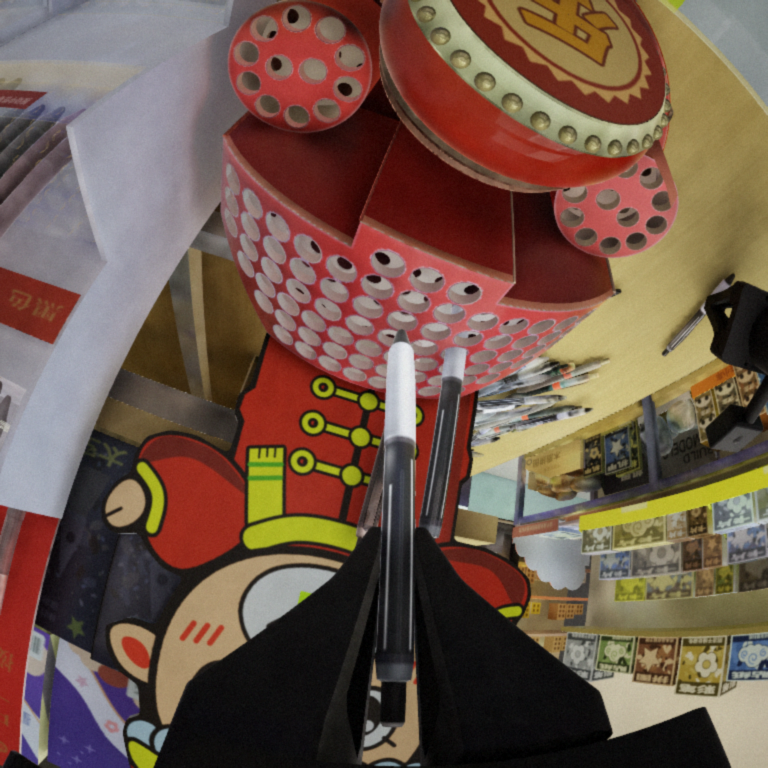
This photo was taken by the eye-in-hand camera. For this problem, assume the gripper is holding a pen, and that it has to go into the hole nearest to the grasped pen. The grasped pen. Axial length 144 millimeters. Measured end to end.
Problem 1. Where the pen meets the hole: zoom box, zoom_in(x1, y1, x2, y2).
zoom_in(340, 280, 460, 400)
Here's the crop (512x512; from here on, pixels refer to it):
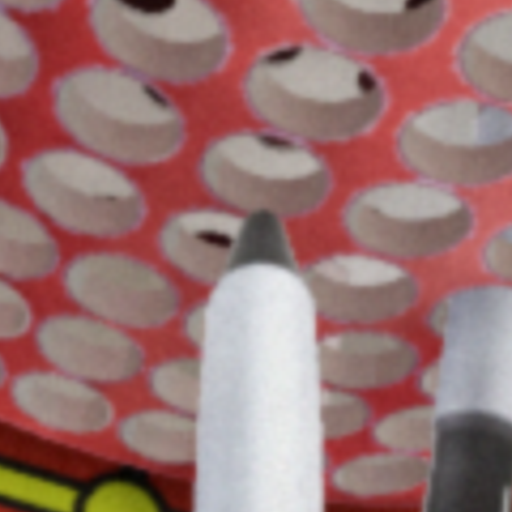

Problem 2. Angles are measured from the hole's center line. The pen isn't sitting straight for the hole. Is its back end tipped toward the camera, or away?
Toward

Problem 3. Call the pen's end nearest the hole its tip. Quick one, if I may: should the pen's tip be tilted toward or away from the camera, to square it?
Toward

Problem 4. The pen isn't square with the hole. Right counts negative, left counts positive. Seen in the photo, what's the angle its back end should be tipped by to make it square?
7°

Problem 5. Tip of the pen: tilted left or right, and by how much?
Left by 7°

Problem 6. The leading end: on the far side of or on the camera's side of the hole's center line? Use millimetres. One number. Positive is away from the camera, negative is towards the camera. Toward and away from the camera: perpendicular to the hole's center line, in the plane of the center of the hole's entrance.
-3.2

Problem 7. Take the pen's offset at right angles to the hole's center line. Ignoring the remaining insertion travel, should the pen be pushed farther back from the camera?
Yes.

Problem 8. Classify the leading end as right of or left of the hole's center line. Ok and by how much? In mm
Right, 0.6 mm

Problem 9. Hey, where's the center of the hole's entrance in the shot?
[264, 175]

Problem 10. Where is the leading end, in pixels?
[261, 218]

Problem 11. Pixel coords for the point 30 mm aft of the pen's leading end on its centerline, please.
[259, 440]

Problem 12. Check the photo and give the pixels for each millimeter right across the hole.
9.6

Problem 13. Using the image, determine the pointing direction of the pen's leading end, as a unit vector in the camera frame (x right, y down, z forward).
[0.04, -0.74, 0.67]

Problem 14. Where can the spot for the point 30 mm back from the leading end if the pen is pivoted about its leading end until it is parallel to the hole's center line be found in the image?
[208, 479]

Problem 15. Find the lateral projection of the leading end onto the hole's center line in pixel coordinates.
[251, 235]

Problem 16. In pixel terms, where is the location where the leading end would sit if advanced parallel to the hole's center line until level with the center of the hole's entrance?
[273, 158]
